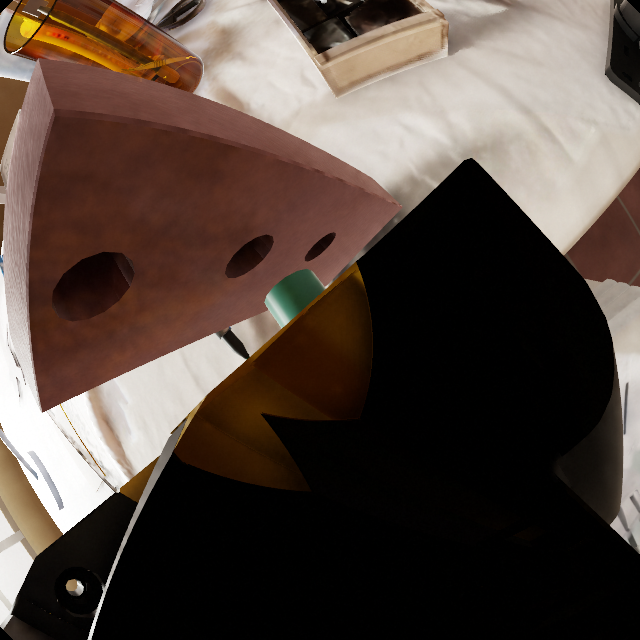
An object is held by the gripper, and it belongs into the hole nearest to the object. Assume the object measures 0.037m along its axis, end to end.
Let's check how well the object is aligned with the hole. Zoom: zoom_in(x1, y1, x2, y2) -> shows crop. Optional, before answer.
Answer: zoom_in(180, 190, 340, 350)
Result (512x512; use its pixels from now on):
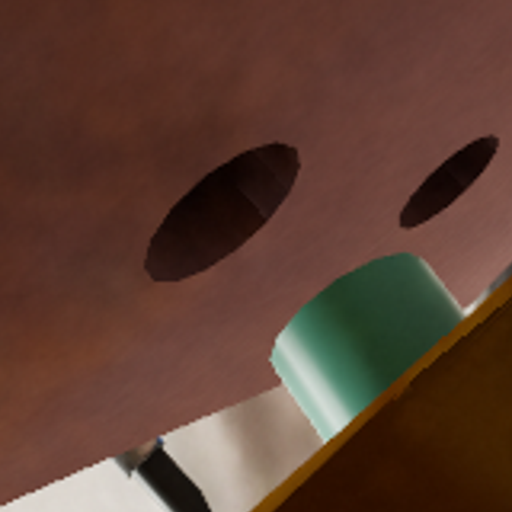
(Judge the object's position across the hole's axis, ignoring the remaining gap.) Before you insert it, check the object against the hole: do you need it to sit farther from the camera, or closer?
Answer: Farther
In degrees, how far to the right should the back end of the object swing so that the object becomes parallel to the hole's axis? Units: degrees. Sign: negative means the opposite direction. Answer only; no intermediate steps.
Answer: 5
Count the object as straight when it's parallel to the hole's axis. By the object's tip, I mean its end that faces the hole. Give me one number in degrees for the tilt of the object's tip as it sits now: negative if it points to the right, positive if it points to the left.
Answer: -5°
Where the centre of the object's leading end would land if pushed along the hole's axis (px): [238, 188]
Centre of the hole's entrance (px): [224, 214]
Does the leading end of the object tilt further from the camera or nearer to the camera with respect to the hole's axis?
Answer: Further
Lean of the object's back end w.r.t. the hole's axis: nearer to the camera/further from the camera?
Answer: Nearer
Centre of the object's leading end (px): [347, 314]
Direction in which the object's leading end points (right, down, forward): [-0.57, -0.78, 0.26]
